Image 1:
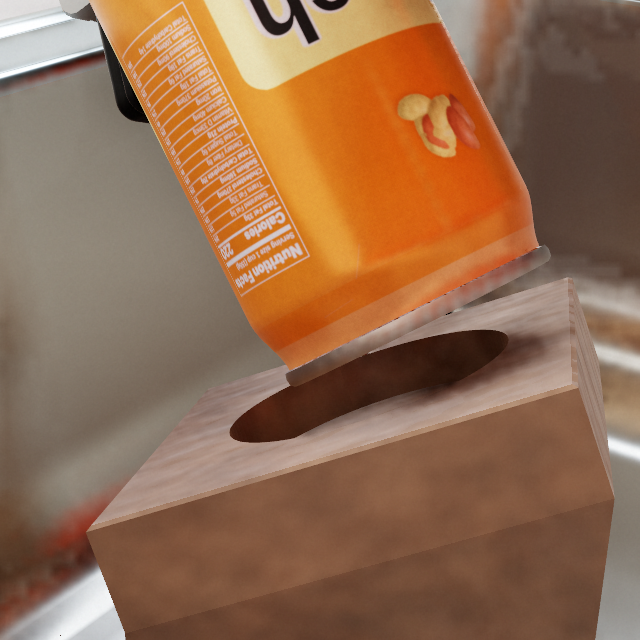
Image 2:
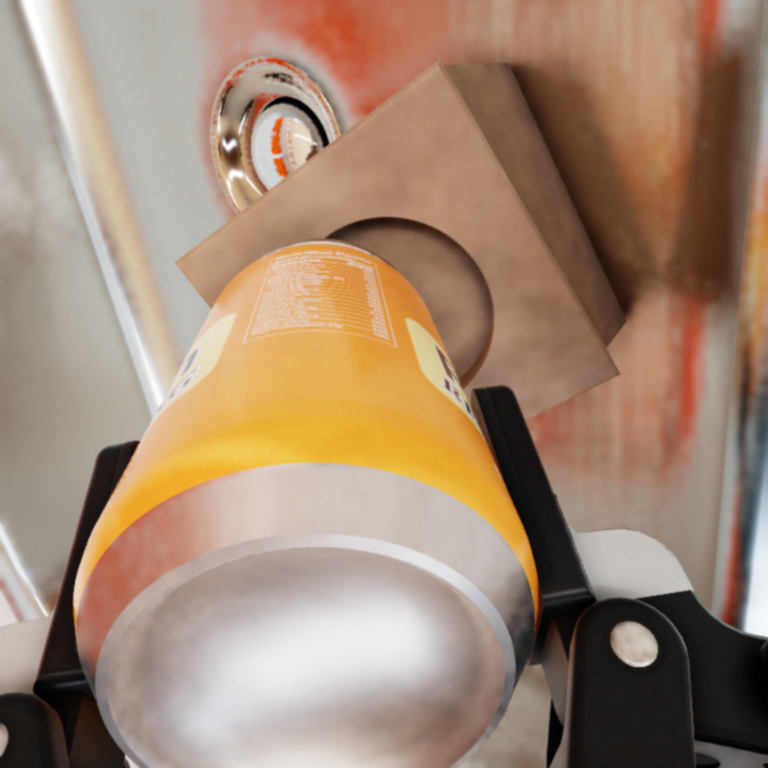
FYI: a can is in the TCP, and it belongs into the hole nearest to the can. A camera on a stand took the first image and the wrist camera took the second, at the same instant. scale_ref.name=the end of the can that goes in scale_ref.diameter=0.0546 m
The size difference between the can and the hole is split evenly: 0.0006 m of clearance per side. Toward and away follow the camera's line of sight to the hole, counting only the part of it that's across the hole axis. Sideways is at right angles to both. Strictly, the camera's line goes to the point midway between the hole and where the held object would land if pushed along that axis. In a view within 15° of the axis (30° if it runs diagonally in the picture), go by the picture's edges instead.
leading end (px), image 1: [421, 323]
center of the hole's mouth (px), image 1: [367, 383]
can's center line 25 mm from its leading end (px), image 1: [360, 201]
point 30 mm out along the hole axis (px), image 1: [315, 235]
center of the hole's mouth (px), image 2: [389, 322]
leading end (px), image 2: [323, 339]
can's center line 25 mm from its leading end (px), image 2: [321, 381]
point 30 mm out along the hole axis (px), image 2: [372, 365]
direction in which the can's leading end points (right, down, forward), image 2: [-0.08, -0.44, 0.89]
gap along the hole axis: 9.4 mm
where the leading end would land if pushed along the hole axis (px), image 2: [330, 327]
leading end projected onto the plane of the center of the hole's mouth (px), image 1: [437, 371]

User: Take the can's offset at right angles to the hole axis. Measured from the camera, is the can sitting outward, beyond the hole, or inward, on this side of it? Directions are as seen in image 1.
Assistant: Inward

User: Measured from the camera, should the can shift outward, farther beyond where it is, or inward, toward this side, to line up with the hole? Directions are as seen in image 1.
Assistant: Outward

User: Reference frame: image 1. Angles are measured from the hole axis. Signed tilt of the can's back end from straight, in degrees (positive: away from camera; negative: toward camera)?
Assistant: +10°

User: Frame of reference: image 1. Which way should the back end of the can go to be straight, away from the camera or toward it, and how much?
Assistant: Toward the camera, 10 degrees.

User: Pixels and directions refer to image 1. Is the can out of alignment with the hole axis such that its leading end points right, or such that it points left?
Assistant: right

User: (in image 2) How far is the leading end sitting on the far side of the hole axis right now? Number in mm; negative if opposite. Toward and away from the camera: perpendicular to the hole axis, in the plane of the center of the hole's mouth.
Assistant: 9.2
